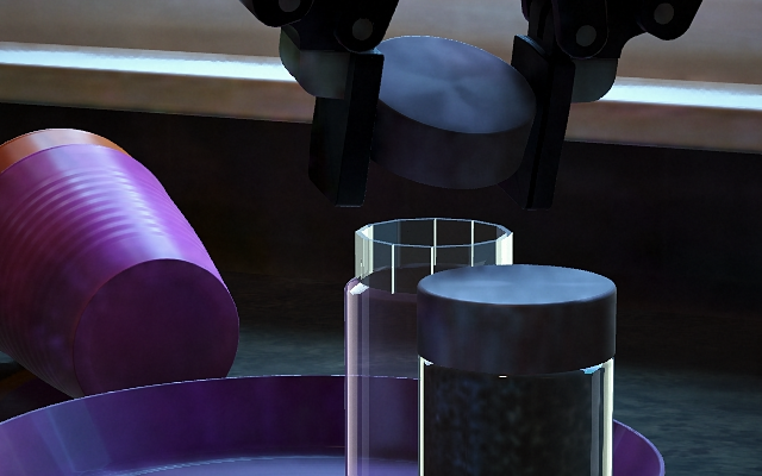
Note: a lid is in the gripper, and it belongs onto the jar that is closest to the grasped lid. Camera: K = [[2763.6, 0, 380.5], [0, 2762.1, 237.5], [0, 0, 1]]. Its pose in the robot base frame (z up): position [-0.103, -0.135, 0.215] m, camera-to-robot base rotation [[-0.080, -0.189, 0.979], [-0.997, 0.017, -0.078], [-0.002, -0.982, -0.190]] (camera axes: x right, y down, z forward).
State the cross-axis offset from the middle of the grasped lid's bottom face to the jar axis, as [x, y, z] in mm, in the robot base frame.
[-0.2, -0.1, 0.0]
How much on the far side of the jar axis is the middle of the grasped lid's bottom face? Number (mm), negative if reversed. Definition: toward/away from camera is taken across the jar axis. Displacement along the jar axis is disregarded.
0
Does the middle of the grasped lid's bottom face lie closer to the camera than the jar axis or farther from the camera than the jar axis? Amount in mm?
0 mm
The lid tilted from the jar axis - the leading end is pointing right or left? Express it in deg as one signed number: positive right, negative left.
-13
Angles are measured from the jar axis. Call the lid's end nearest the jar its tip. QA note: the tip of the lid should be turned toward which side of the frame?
Right
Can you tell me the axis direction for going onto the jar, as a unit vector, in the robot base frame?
[0.00, 0.00, -1.00]
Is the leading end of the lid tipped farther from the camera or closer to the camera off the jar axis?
farther
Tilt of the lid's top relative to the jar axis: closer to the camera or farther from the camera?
closer
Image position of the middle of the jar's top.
(434, 232)
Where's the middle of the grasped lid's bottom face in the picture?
(433, 137)
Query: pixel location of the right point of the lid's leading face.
(522, 154)
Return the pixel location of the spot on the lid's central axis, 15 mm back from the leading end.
(448, 83)
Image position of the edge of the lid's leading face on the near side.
(424, 184)
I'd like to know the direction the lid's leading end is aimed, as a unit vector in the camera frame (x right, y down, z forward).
[-0.21, 0.81, 0.55]
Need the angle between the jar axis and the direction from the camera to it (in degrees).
79 deg
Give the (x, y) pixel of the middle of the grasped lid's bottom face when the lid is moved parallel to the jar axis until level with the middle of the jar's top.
(433, 232)
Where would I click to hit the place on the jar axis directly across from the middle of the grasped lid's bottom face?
(434, 137)
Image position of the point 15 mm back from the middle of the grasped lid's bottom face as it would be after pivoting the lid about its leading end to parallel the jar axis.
(433, 73)
